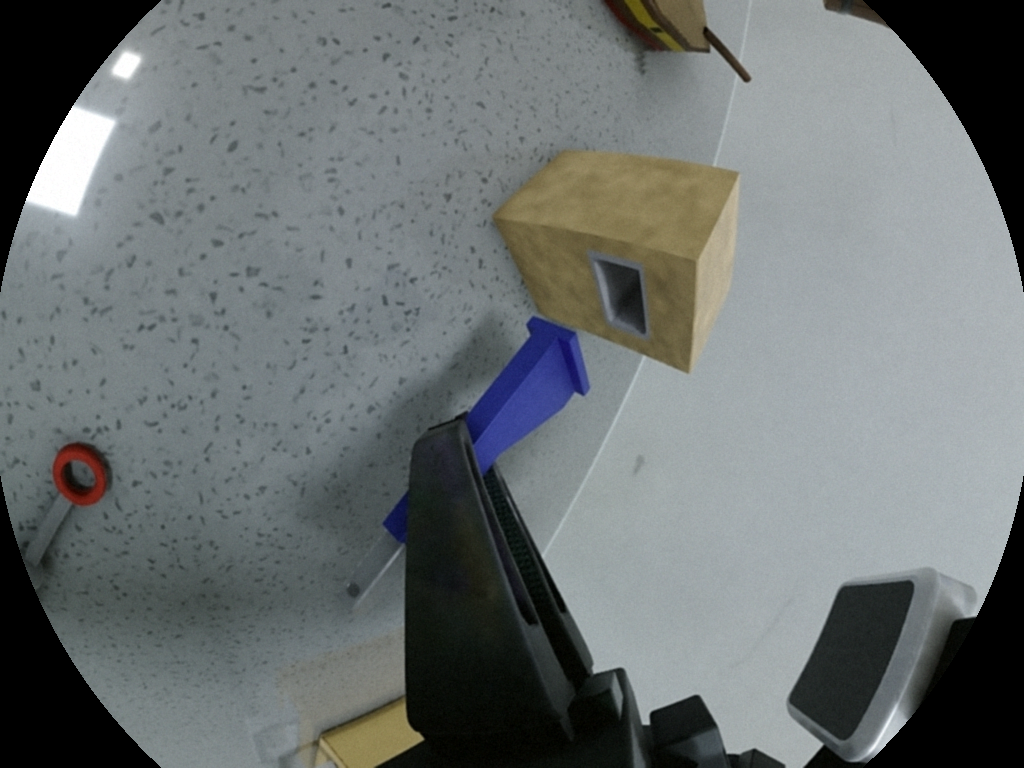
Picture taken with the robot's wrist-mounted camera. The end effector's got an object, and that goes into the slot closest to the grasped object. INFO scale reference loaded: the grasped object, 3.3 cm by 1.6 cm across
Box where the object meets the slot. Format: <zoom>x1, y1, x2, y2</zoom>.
<zoom>250, 140, 820, 710</zoom>
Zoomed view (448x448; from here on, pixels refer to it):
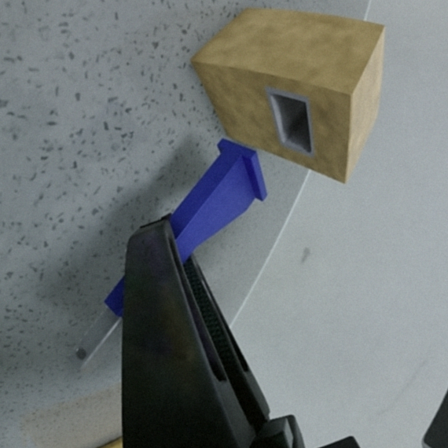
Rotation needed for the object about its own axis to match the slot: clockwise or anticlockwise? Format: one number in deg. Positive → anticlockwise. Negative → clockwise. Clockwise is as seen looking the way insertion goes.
+1.6
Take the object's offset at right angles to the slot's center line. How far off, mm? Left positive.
5.0 mm
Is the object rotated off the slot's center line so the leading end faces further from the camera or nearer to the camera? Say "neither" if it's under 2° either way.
further
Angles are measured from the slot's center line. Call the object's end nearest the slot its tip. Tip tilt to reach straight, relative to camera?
2.9° toward the camera.
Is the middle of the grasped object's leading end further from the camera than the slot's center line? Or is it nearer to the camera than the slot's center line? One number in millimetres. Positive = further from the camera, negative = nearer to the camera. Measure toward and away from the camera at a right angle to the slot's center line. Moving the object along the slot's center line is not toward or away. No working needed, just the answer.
+3.5
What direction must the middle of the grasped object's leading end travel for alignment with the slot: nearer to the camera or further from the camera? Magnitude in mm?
nearer, 3.5 mm
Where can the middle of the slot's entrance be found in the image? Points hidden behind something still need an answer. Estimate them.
(292, 124)
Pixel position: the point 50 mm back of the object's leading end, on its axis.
(172, 268)
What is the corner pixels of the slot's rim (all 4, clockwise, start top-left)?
(269, 92), (305, 102), (311, 153), (281, 142)
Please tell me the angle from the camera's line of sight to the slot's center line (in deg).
56.6°
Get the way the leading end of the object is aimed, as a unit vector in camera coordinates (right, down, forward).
[0.60, -0.76, 0.26]
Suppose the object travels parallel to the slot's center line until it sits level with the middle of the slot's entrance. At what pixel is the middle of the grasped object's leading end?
(280, 121)
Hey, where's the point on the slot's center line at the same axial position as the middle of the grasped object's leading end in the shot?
(259, 174)
